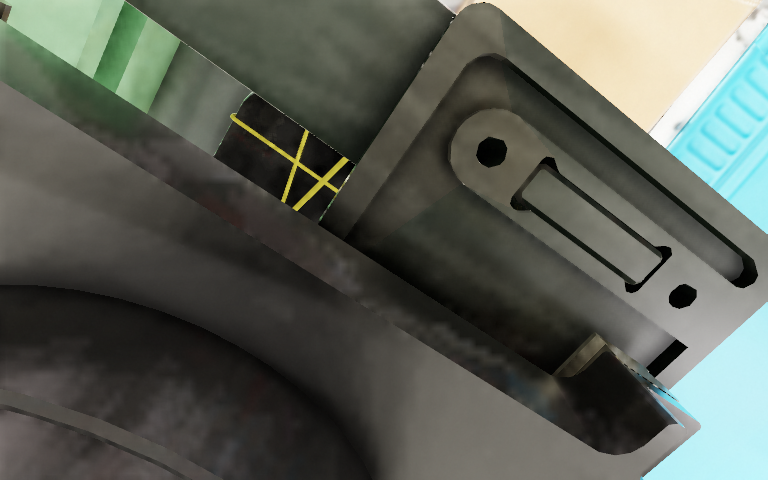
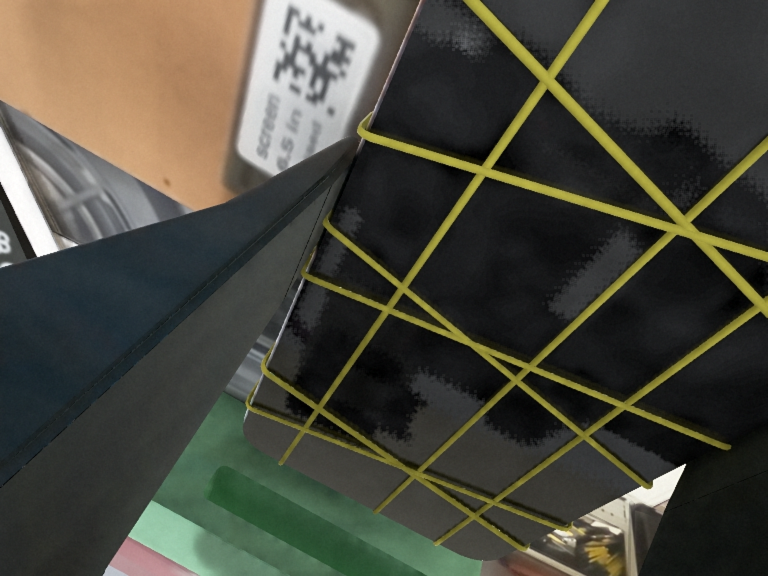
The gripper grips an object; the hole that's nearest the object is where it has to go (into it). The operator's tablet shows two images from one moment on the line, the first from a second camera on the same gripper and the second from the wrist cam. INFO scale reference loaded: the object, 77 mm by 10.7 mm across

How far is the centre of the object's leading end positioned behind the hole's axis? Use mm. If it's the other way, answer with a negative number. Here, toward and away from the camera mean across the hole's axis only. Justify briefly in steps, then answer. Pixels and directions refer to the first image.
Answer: The first image: leading end at (198, 180), hole at (91, 116)
The second image: leading end at (364, 492), hole at (320, 538)
Let g be the gap along the axis, d the offset away from the first image's camera, and s the offset downward in the first image
s ≈ -0.1 mm
In the first image it looks 30.2 mm out along the axis: 0.88 g + 0.48 d = 30.2
In the second image it looks 15.7 mm out along the axis: 0.37 g + 0.93 d = 15.7
Solving: g = 32.1 mm, d = 4.1 mm
So: 4.1
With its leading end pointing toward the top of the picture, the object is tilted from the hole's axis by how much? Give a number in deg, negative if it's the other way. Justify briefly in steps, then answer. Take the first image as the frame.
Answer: Leading end at (198, 180)
10 mm back along its center line: (227, 197)
If it were straight, that would be at (227, 197)
The difference has a component of 0.3 px toward the bottom of the picture
At about 3.17 px/mm, that's 0.3 / 3.17 = 0.1 mm
Its tail end leans asin(0.1 / 10) = 1° that way, so its leading end points toward the top of the picture
So: 1
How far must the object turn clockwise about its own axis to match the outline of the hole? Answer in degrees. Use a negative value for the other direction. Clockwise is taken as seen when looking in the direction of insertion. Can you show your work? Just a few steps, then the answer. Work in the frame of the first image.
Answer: Across its leading end, its midline runs from (157, 256) to (245, 92)
Matched to the hole, that would run from (156, 257) to (246, 92)
So it's rolled about 2° anticlockwise
So: 2
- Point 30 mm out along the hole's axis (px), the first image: (188, 174)
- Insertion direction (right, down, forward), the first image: [-0.83, -0.52, -0.18]
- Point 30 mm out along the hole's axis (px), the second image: (352, 505)
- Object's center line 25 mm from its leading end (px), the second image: (403, 452)
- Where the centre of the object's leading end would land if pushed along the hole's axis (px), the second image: (329, 529)
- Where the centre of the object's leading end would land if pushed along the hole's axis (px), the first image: (99, 120)
